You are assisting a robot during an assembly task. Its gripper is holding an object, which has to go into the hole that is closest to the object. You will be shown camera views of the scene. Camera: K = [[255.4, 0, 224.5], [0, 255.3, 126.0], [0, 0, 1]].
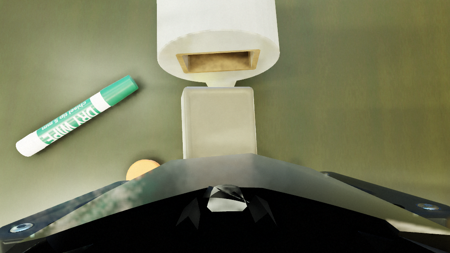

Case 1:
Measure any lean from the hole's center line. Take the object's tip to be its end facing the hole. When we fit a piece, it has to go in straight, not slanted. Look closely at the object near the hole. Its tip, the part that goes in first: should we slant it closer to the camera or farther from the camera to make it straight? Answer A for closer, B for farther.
B
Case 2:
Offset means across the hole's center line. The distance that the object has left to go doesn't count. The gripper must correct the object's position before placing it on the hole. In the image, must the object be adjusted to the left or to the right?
To the right
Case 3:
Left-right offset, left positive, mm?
3 mm
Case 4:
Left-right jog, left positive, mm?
-3 mm
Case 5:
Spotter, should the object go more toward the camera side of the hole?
Yes
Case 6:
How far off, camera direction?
3 mm too far from the camera.
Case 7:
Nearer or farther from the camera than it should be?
farther
